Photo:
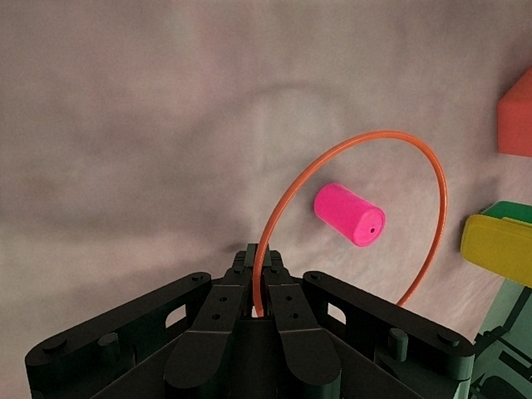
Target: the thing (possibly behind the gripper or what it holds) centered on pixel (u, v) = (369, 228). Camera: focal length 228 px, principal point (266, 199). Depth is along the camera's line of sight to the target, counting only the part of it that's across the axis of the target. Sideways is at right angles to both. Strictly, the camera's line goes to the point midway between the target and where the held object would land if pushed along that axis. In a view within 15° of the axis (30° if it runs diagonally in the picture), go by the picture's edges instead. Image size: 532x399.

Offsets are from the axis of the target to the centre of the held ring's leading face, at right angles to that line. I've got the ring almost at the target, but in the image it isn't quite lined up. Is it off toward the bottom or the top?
bottom
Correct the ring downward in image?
No
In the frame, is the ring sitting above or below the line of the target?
Below
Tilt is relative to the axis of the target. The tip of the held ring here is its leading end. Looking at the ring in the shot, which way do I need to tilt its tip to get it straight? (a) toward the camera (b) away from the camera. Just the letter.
a
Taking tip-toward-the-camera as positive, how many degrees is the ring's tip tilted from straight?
-2 degrees
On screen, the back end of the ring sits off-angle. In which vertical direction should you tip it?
Down
